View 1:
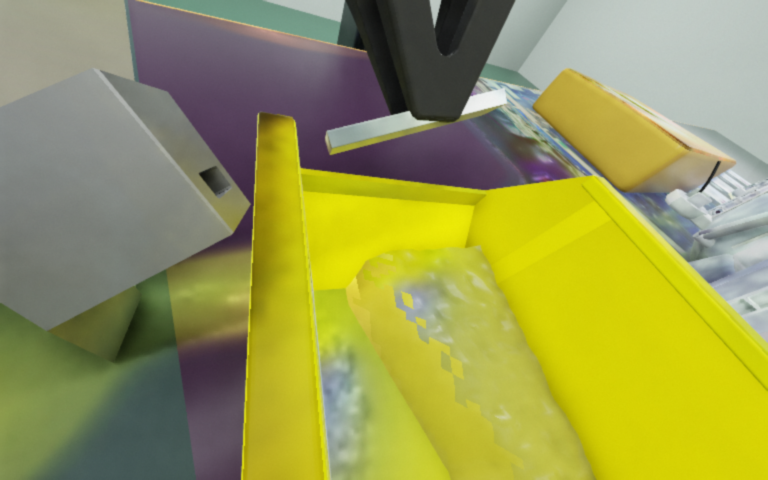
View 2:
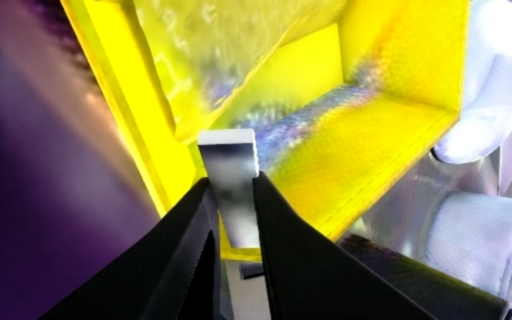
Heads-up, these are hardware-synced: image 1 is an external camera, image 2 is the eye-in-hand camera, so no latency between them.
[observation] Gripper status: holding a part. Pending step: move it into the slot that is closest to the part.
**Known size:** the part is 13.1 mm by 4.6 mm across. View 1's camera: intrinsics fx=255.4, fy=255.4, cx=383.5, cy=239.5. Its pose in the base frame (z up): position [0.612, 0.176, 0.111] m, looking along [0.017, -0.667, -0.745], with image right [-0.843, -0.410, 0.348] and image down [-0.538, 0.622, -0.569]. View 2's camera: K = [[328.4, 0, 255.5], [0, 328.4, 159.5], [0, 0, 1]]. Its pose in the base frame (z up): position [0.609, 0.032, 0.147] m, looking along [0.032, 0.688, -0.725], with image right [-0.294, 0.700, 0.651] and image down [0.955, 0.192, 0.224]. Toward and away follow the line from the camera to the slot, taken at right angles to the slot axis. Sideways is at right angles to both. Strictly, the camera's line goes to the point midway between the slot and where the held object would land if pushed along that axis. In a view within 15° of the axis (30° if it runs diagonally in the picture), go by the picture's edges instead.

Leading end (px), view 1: [328, 144]
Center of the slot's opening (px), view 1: [217, 181]
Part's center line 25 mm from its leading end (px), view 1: [408, 123]
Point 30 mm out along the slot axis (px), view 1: [319, 130]
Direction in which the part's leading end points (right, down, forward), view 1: [-0.93, 0.32, -0.19]
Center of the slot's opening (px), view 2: [256, 268]
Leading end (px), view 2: [249, 242]
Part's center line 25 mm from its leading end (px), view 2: [241, 205]
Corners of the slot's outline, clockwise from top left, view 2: [238, 264], [272, 256], [276, 272], [241, 280]
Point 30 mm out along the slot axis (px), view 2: [253, 253]
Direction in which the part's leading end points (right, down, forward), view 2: [0.08, 0.64, 0.77]
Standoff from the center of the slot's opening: 30.5 mm
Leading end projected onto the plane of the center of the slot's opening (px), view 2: [253, 259]
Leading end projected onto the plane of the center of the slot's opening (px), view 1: [228, 194]
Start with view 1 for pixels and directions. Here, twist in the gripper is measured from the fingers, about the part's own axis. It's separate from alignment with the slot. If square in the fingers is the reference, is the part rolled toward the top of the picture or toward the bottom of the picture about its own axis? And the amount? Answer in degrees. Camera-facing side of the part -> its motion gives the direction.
6° up
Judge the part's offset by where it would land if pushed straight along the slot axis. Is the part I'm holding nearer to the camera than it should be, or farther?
It's farther than it should be.
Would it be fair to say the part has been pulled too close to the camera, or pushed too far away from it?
pushed
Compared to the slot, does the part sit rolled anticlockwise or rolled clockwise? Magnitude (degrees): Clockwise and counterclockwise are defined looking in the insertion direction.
12° clockwise
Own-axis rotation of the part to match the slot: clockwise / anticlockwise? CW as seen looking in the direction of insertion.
Anticlockwise
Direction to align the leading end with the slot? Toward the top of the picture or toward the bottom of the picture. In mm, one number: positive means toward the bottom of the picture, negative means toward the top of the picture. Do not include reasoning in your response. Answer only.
-4.0
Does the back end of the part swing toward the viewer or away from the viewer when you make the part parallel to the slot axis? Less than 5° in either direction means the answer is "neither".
neither
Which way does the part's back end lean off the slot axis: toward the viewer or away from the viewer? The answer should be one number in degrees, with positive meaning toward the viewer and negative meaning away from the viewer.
-1
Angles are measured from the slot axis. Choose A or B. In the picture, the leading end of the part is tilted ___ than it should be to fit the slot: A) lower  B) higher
B
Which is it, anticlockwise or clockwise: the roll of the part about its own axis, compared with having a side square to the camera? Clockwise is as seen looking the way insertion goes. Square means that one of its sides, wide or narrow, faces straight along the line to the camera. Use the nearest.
Clockwise
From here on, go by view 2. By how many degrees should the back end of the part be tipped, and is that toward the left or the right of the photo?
2°, toward the right.
